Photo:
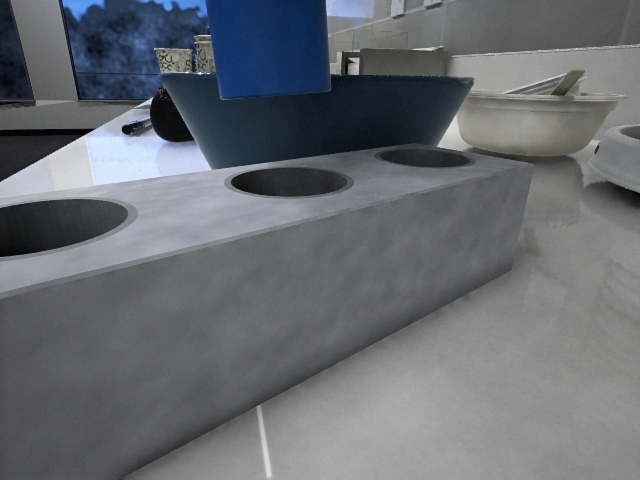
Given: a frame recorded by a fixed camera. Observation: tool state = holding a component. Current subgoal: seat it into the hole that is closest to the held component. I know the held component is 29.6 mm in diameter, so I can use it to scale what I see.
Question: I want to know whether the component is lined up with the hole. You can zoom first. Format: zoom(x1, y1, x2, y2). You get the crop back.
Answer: zoom(100, 0, 380, 280)
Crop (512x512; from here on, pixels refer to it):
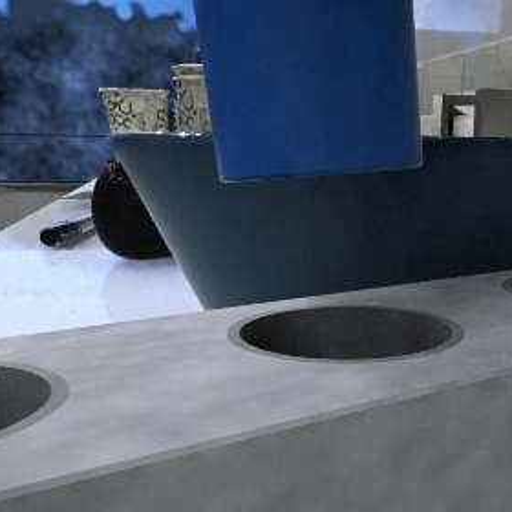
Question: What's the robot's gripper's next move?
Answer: Swing the component's tail end 5° right and 3° to the near side, pivoting on its lower end. Move the component 0.003 m right and 0.006 m to the near side. Then slide it straight in.
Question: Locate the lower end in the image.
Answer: (322, 174)
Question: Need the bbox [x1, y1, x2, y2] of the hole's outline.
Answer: [239, 306, 452, 359]
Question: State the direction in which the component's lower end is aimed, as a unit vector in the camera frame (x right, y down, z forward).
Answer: [0.08, 0.93, 0.35]
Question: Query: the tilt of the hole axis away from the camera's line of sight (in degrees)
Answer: 76
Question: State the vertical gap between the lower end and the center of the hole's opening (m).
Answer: 0.022
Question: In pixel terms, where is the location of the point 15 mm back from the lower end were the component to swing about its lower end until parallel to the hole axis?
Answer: (320, 60)
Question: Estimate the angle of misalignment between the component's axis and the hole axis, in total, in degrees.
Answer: 6
